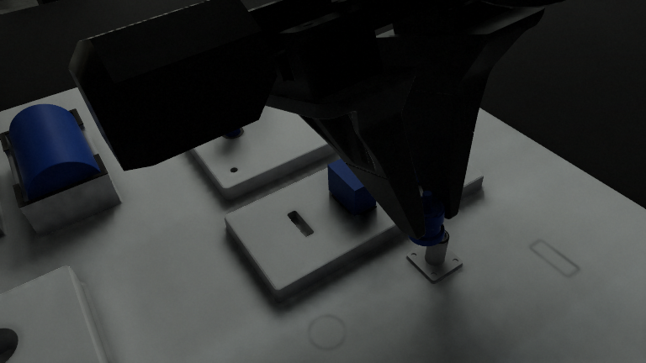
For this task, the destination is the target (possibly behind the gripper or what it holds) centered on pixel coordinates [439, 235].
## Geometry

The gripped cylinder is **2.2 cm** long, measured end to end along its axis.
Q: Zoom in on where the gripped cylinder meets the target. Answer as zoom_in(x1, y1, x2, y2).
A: zoom_in(360, 160, 460, 260)
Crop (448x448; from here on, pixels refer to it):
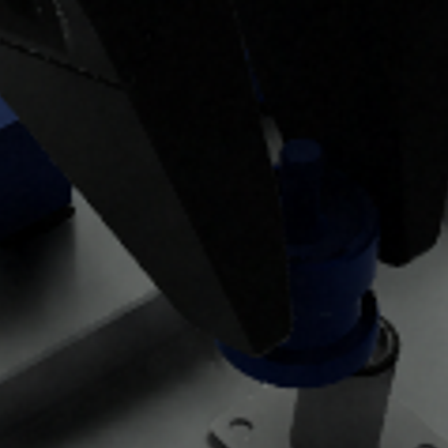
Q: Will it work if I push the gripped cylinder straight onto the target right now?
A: No. Swing the gripped cylinder's upper end 5° to the right, pivoting on its bottom. Move the gripped cylinder 5.2 mm to the right and 2.9 mm away from the viewer. Then guide it straight on.
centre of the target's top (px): (353, 337)
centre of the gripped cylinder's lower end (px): (294, 331)
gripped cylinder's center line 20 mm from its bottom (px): (301, 168)
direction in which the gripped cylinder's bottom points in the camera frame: [0.11, 0.75, 0.65]
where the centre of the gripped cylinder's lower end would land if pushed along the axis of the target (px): (291, 350)
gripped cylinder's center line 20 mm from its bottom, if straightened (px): (320, 173)
